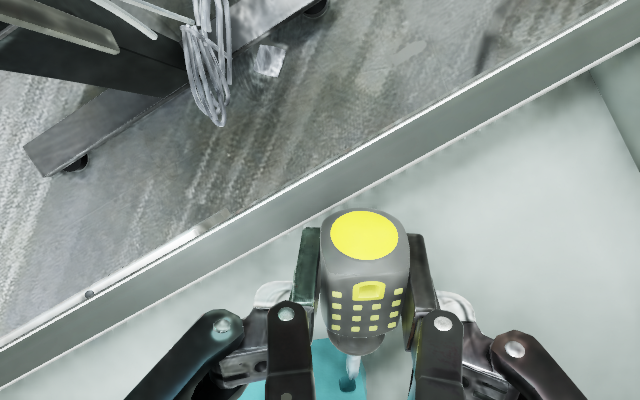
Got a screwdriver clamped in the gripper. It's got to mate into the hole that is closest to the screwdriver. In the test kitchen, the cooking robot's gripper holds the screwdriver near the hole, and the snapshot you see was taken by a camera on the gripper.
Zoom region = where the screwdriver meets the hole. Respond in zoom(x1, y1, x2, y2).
zoom(290, 300, 390, 400)
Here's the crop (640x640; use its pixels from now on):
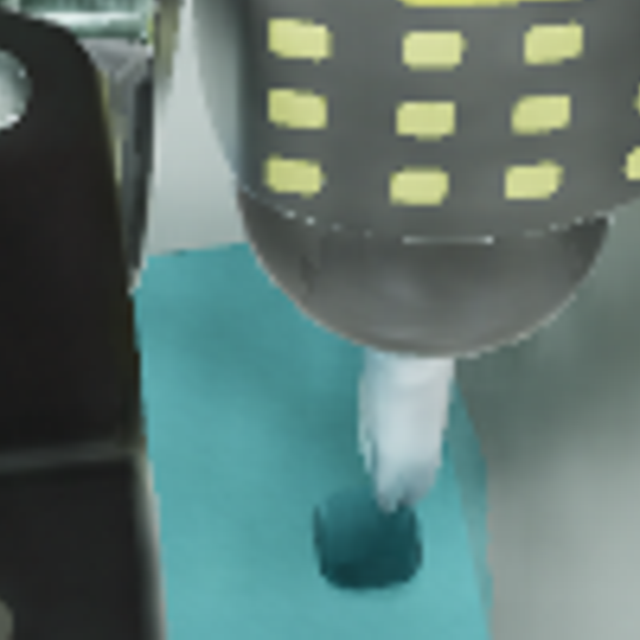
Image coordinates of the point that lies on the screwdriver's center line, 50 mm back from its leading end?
(429, 107)
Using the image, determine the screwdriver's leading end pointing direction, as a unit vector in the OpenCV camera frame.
[0.00, 0.73, 0.68]
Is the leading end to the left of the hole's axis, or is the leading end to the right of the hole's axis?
Right
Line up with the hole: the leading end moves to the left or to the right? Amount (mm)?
Left, 2.1 mm
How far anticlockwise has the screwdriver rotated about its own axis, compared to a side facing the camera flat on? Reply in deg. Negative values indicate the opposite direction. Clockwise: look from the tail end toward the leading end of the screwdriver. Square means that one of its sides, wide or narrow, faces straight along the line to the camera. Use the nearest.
+21
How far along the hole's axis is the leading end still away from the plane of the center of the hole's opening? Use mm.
1.9 mm
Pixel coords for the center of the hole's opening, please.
(367, 538)
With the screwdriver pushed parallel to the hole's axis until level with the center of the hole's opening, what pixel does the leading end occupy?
(395, 509)
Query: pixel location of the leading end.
(395, 497)
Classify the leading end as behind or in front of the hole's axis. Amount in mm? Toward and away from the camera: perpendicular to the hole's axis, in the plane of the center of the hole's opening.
Behind, 2.1 mm
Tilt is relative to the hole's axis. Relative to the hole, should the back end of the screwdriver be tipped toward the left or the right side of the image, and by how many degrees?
Toward the left side, 3 degrees
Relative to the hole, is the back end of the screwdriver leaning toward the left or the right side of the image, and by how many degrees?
Toward the right side, 3 degrees
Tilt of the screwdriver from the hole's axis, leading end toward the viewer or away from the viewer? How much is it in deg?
Away, 1°
